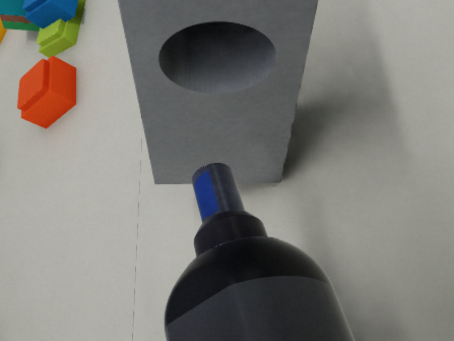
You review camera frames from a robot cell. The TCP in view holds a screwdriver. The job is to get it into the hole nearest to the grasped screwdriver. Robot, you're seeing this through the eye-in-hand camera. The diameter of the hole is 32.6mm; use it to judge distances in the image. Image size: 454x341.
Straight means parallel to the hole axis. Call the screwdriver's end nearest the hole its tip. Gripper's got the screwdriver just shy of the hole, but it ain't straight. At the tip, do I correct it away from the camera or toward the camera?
Toward

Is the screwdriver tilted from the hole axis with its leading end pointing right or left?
left

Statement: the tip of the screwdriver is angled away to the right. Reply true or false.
false

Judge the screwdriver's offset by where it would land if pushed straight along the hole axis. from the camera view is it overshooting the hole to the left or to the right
to the left
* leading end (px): (211, 175)
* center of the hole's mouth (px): (217, 60)
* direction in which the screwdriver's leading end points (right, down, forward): [-0.20, -0.71, 0.67]
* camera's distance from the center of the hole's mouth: 16.3 cm
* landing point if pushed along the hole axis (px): (209, 61)
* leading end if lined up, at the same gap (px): (220, 175)
